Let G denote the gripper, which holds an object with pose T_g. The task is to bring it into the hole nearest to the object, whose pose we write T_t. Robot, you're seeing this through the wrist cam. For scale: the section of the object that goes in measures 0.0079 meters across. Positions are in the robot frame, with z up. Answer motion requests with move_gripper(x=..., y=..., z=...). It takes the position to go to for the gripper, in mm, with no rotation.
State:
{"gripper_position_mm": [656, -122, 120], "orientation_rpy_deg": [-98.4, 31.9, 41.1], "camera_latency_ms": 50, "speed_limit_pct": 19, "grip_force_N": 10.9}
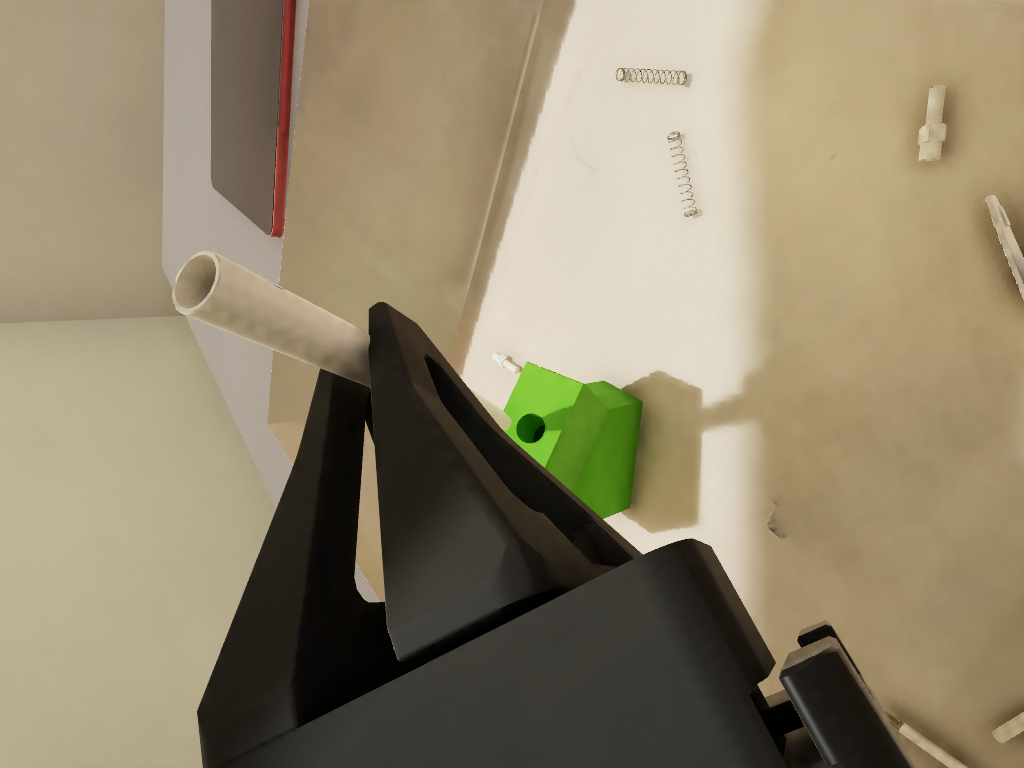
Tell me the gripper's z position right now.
120
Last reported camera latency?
50 ms
